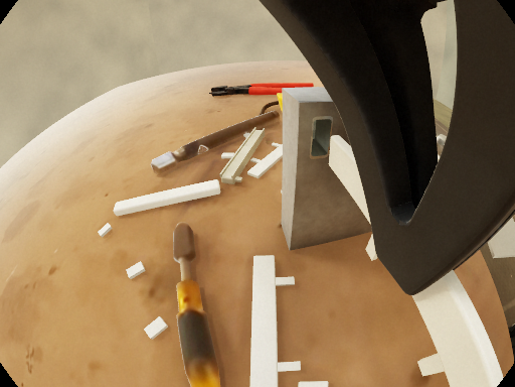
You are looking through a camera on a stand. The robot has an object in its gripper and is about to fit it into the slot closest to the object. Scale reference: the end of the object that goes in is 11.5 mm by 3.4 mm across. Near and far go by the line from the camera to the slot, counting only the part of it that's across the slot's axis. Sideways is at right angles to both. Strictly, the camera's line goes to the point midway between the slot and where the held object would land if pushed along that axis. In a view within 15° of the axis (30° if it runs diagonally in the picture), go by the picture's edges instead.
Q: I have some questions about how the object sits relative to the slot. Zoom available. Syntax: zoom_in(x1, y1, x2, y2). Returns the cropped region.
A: zoom_in(290, 100, 400, 210)
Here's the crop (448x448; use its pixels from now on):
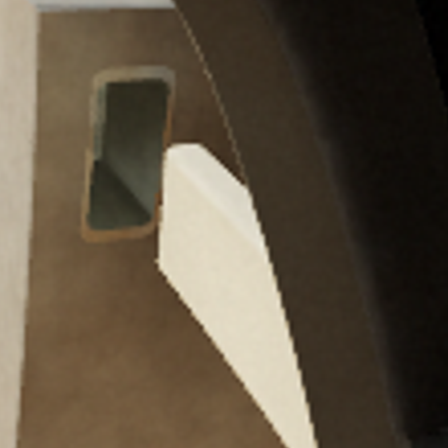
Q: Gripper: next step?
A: Roll the object 3° clockwise, as seen from its tail end. Then guide it straight in.
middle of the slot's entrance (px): (127, 157)
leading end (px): (177, 205)
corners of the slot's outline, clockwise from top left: (97, 81), (170, 78), (152, 225), (85, 232)
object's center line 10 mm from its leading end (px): (232, 268)
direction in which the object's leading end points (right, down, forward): [-0.14, -0.62, 0.77]
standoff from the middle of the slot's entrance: 10 mm
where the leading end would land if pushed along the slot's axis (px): (132, 155)
